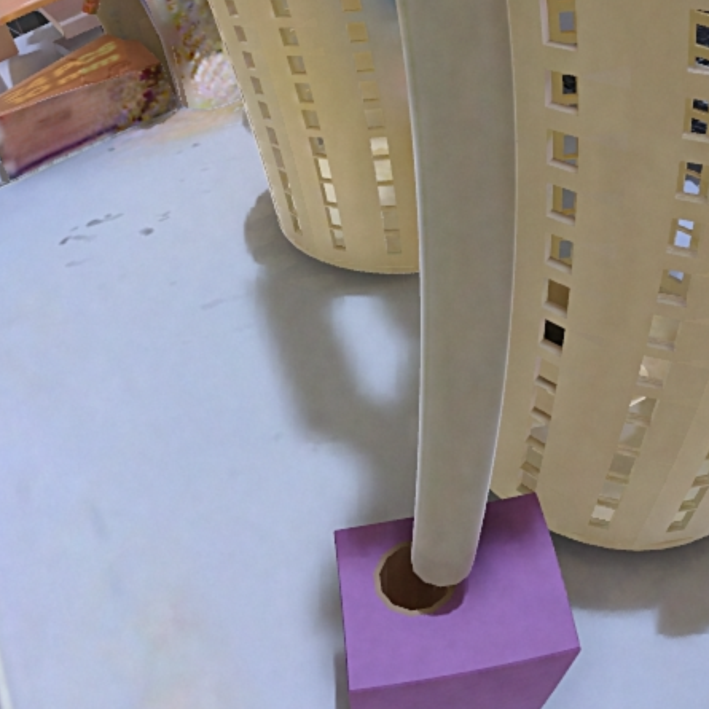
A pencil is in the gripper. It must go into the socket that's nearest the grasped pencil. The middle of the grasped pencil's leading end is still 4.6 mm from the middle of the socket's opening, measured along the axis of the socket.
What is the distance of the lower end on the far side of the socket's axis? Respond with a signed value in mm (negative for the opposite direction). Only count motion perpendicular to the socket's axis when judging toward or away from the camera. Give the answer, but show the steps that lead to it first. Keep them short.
Lower end at [441, 568], socket at [415, 576]
Gap along the axis ≈ 4.6 mm
Pushed straight in, it lands at [439, 585]
Its miss has a component of 8.1 px nearer to the camera
Scale that way ≈ 7.35 px/mm
Offset = 8.1 / 7.35 = 1.1 mm
=> -1.1

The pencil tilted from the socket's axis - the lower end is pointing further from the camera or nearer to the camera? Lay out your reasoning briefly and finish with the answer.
If it were straight, the pencil would be seen about 28° from end-on
It's seen about 37° from end-on
Its top leans 37 - 28 = 9° further from the camera, so its lower end points nearer to the camera
=> Nearer

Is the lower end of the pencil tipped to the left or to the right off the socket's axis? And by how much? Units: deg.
Left, 3°
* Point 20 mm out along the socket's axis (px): [417, 484]
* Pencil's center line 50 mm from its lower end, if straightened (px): [443, 168]
